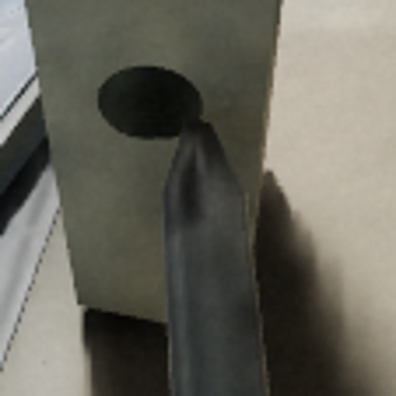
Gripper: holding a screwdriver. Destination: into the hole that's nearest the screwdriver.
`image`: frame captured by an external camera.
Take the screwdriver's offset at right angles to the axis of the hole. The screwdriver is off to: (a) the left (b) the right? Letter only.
b

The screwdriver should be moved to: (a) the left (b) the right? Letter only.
a

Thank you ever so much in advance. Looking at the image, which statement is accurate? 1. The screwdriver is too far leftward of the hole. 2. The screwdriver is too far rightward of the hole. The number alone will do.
2

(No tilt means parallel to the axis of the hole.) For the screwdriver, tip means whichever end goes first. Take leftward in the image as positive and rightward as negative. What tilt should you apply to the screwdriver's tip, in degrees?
-14°

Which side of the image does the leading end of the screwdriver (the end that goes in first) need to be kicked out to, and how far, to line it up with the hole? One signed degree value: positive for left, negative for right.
-14°

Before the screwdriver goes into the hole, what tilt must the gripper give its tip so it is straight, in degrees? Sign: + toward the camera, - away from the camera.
-15°

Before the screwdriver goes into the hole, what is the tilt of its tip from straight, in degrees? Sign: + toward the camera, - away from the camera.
+15°
